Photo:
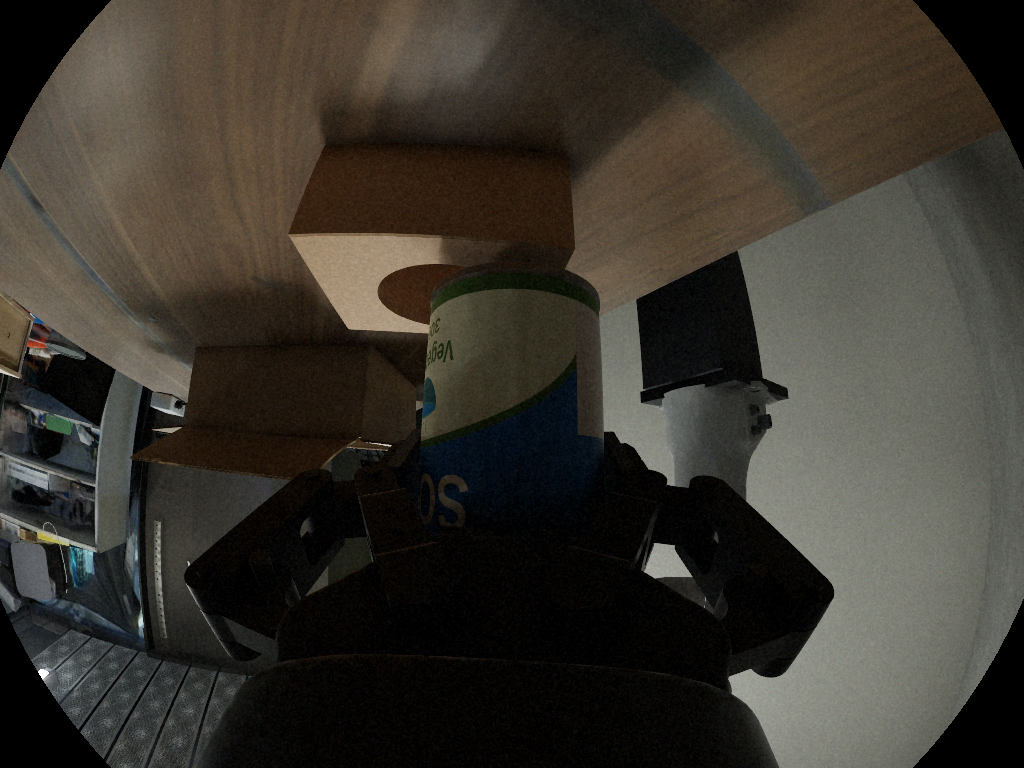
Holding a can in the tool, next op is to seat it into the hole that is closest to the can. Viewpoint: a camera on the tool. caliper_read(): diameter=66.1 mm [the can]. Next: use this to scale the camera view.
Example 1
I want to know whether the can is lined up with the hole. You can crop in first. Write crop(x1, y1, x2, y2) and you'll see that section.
crop(310, 60, 810, 560)
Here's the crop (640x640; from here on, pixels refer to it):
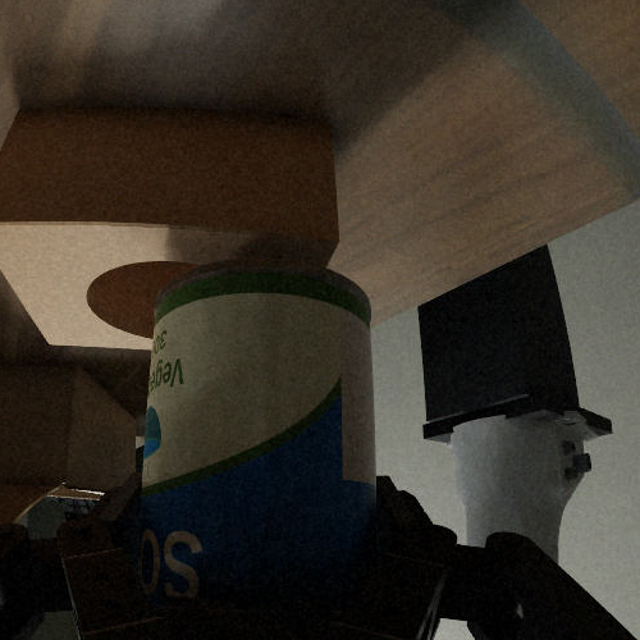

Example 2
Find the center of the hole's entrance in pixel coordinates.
[173, 308]

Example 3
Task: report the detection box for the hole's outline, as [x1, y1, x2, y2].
[86, 261, 262, 342]

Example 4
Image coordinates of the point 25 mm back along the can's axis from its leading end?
[261, 391]

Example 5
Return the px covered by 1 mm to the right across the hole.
2.6

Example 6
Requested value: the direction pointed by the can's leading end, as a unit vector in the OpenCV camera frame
[0.02, -0.97, 0.24]

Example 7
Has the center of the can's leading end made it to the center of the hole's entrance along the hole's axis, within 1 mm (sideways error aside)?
No

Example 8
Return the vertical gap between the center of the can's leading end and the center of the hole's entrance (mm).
16.1 mm

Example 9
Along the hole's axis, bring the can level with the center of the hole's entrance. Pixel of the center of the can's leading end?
[264, 269]

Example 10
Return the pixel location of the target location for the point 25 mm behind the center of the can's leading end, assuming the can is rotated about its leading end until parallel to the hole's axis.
[260, 391]

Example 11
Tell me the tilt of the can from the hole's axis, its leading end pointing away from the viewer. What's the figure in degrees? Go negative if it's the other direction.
-1

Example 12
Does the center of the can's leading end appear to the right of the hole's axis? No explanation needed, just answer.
Yes

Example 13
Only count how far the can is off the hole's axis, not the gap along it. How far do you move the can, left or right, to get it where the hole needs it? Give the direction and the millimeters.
30.3 mm left

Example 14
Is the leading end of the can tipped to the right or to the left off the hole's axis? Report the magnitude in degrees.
Left, 1 deg

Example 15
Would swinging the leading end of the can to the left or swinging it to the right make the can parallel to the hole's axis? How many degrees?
Right, 1 deg

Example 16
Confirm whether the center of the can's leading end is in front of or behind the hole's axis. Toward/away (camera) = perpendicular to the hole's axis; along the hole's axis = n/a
In front

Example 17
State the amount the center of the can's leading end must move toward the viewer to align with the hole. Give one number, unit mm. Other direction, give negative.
-32.8
